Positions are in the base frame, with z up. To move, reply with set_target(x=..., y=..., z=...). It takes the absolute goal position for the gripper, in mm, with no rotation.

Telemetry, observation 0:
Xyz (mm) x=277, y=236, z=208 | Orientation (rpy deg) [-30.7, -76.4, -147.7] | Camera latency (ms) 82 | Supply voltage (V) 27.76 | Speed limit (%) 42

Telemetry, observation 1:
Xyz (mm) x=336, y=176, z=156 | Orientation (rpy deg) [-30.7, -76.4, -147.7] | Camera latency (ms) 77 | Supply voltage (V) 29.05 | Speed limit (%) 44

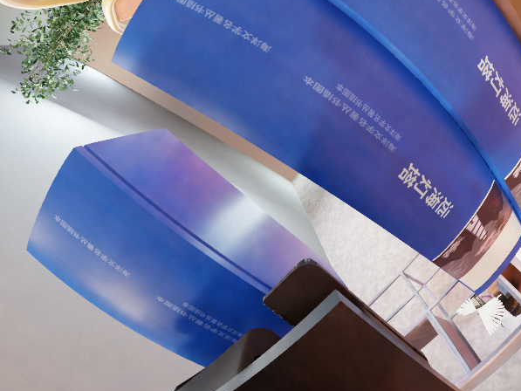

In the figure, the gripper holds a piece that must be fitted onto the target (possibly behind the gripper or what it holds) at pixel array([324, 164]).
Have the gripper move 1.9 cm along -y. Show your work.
Now at x=336, y=176, z=156
Move by x=0, y=-19, z=0
x: 336 + 0 = 336
y: 176 - 19 = 157
z: 156 + 0 = 156
Answer: set_target(x=336, y=157, z=156)

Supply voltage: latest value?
29.05 V
